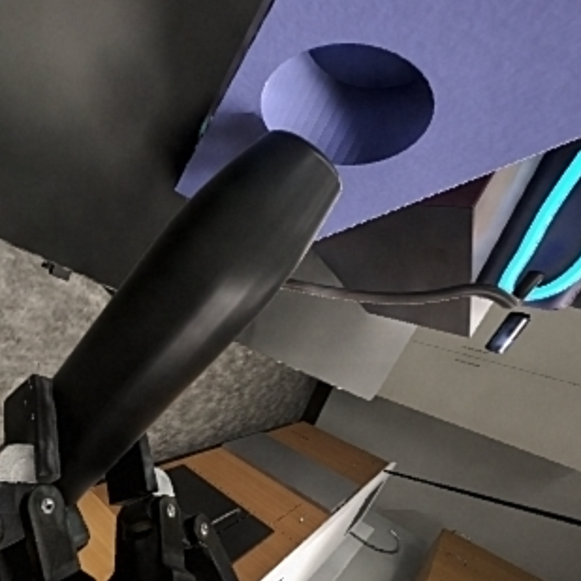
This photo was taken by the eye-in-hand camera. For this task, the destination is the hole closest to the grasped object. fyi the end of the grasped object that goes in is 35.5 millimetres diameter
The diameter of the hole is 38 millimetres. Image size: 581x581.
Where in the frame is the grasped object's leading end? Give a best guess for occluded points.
[305, 159]
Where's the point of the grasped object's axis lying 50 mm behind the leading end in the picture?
[178, 310]
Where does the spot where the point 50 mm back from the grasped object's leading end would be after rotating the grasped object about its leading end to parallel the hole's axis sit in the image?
[216, 335]
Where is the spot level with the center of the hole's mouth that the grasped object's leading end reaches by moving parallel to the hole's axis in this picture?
[322, 126]
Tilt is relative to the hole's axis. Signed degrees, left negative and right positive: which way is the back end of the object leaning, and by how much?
-16.7°
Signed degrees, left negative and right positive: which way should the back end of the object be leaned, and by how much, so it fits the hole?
+16.7°
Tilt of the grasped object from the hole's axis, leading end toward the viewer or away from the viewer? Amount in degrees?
toward, 12.7°
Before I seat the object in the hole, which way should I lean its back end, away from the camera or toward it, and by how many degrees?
Toward the camera, by 12.7 degrees.
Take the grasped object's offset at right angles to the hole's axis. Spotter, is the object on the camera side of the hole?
No
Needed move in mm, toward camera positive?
4.8 mm
